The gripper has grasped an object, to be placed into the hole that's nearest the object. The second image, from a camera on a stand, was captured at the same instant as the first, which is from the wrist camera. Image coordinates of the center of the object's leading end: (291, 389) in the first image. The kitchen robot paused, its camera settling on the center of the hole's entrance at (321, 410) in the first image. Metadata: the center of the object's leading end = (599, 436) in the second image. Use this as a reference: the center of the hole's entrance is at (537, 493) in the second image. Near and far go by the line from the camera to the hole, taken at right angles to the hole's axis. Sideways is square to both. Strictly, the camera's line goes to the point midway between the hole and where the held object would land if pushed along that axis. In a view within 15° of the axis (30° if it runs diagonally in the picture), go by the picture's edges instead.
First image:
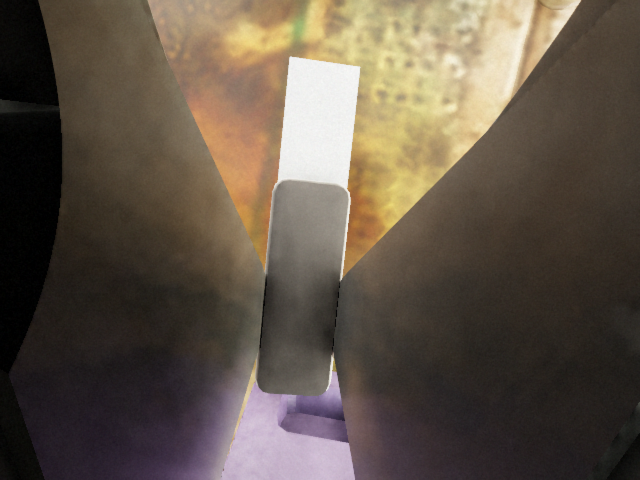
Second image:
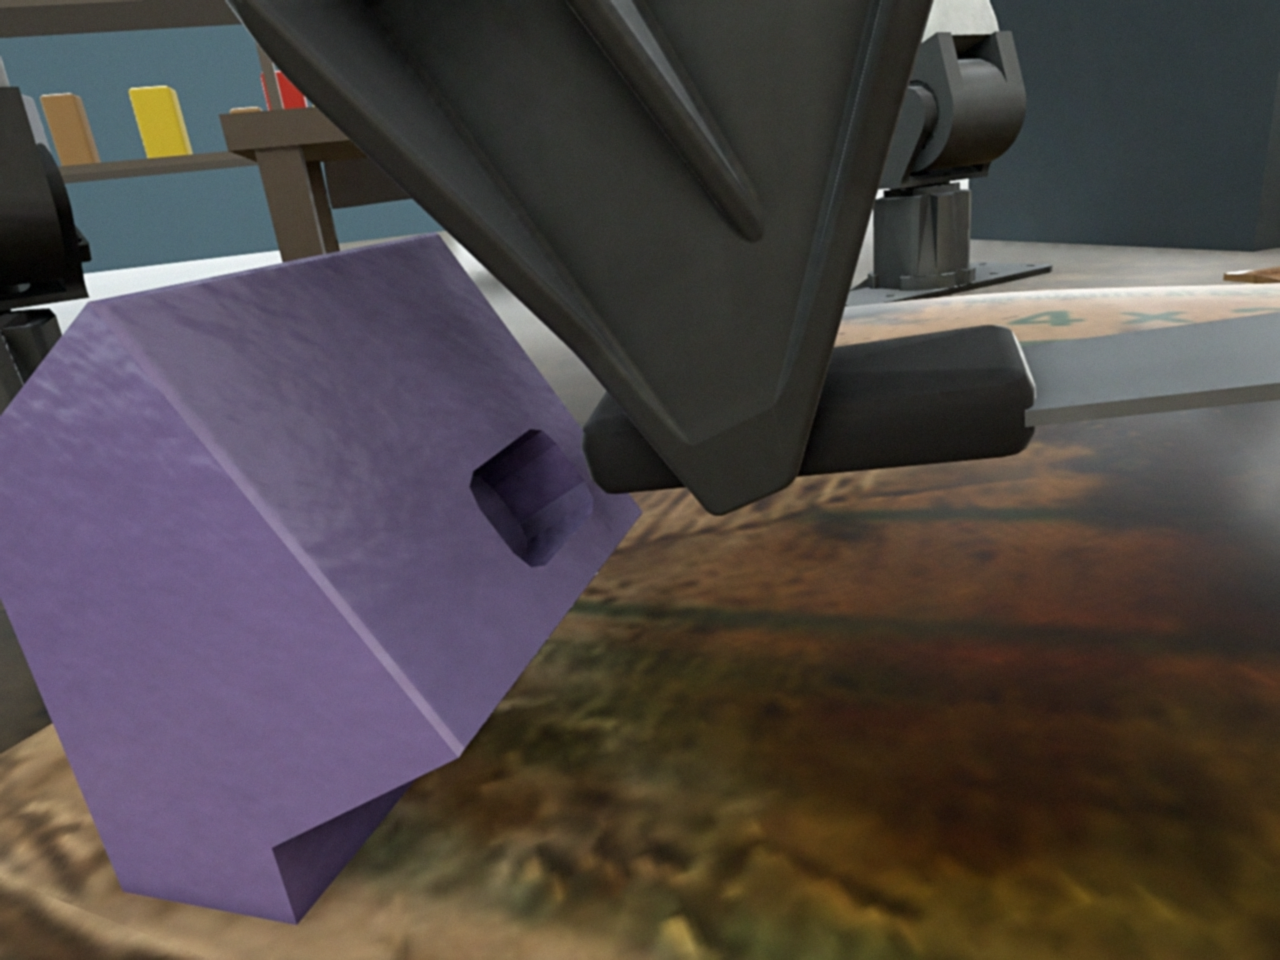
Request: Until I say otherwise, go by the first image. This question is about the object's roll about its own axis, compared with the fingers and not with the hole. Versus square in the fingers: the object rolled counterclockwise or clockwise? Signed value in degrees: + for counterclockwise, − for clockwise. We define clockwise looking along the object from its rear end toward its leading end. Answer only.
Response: 1

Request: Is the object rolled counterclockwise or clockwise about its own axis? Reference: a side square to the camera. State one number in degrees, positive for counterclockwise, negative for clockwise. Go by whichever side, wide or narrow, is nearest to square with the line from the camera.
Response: 3

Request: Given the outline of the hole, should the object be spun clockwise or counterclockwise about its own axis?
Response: clockwise

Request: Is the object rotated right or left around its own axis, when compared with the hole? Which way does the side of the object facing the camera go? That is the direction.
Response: right

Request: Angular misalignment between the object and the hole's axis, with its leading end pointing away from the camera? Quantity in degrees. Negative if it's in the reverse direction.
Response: -25

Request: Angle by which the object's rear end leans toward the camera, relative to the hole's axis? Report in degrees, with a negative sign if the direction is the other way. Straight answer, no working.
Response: -25

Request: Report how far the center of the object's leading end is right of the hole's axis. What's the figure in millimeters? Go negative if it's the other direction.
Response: -9.0

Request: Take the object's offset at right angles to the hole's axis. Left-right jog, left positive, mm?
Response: -9.0 mm
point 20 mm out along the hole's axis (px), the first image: (328, 361)
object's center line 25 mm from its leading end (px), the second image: (772, 414)
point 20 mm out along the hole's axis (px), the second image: (645, 420)
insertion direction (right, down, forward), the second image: [-0.75, 0.47, 0.46]
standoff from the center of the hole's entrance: 8.4 mm
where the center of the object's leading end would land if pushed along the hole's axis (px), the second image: (557, 464)
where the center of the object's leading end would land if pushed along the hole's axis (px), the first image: (290, 408)

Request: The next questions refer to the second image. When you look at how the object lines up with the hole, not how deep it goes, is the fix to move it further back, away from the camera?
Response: No

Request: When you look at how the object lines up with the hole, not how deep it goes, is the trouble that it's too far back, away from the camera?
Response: Yes

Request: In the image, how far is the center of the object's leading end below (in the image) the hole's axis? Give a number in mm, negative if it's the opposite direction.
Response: -1.8
